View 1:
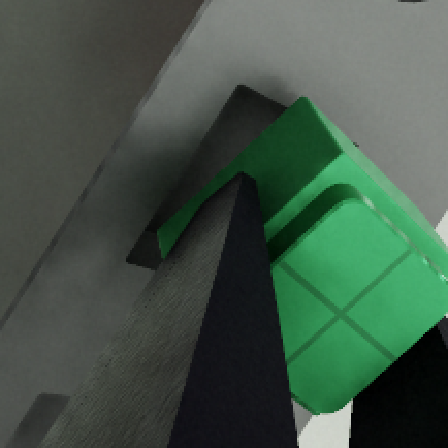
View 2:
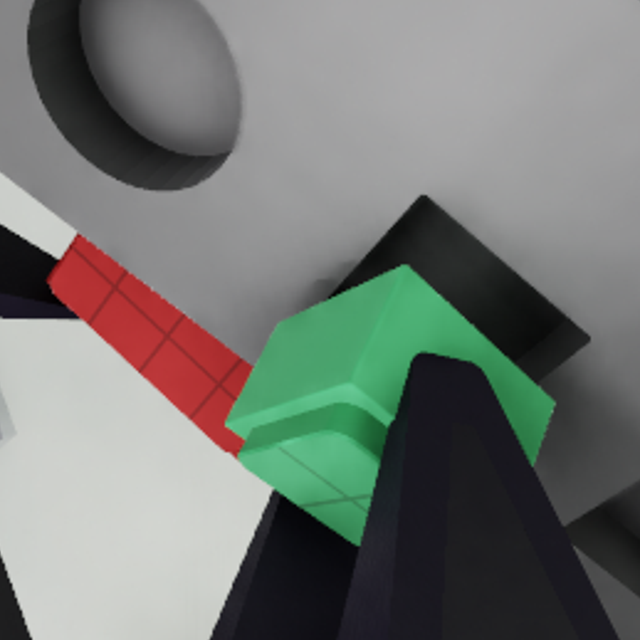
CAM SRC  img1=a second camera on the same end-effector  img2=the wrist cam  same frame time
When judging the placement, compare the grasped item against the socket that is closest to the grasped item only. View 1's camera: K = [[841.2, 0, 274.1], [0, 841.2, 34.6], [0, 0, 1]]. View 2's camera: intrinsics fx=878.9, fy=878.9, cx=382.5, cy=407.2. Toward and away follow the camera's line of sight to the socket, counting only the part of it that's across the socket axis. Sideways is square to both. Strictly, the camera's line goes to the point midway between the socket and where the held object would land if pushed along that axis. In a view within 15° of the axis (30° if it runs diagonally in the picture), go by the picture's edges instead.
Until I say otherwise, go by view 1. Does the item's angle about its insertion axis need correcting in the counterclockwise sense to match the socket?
Yes.

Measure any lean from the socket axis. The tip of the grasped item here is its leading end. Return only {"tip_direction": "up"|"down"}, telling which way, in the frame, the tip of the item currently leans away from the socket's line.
{"tip_direction": "up"}

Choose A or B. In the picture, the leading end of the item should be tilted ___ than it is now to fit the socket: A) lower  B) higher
A

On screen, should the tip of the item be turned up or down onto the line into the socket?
down

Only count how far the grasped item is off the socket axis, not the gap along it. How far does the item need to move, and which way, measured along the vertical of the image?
2 mm toward the bottom

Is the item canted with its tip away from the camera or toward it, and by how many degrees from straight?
Tip away from the camera, 18°

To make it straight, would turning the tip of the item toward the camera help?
Yes

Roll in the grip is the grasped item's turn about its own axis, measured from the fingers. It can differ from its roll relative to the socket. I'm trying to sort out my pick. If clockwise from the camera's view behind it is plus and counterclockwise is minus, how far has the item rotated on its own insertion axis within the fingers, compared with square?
10°

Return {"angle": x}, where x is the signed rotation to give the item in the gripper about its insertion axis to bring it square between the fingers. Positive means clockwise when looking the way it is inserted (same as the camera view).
{"angle": -10}

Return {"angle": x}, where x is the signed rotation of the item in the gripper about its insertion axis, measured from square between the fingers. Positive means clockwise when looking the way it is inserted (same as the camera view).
{"angle": 10}
